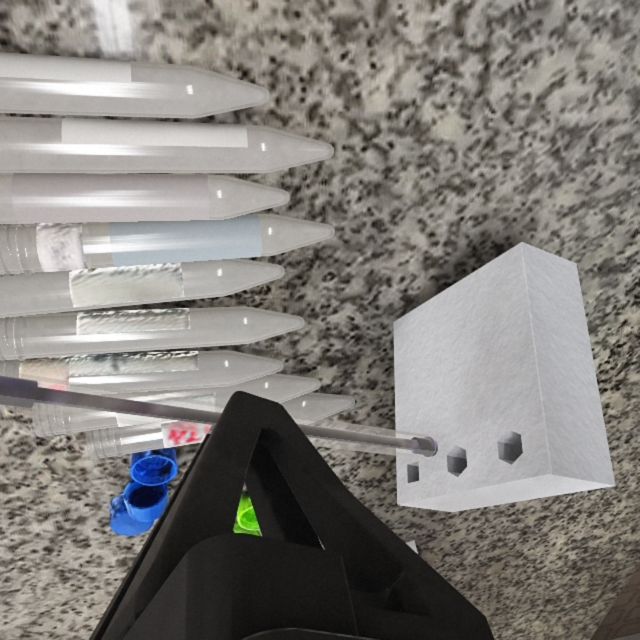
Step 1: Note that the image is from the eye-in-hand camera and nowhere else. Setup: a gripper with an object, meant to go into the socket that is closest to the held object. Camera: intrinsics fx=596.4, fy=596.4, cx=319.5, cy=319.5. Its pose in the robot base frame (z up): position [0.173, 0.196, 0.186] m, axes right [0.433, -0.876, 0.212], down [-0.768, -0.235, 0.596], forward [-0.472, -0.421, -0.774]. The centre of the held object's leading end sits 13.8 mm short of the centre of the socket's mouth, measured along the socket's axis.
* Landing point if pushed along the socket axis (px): [463, 453]
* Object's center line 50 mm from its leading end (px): [312, 431]
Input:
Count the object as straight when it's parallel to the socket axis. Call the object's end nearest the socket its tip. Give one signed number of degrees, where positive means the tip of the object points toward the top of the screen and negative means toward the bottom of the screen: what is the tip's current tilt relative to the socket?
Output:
1.9
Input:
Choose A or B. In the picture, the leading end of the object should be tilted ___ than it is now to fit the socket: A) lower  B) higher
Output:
A
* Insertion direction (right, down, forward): [0.88, 0.23, 0.42]
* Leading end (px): [431, 447]
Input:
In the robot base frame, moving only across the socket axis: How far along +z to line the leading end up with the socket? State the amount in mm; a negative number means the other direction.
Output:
-0.2
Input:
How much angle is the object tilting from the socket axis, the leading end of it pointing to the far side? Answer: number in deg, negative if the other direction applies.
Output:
9.7
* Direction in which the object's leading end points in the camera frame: [0.79, 0.21, 0.57]
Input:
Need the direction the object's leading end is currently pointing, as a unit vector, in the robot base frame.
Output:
[-0.09, -0.99, -0.15]
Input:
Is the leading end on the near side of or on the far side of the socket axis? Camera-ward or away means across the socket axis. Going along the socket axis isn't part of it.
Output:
Near side
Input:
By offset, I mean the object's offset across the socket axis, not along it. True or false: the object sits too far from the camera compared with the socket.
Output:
False
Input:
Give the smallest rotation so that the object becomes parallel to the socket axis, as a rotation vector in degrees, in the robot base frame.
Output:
[-8, 0, 5]
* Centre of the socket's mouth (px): [456, 460]
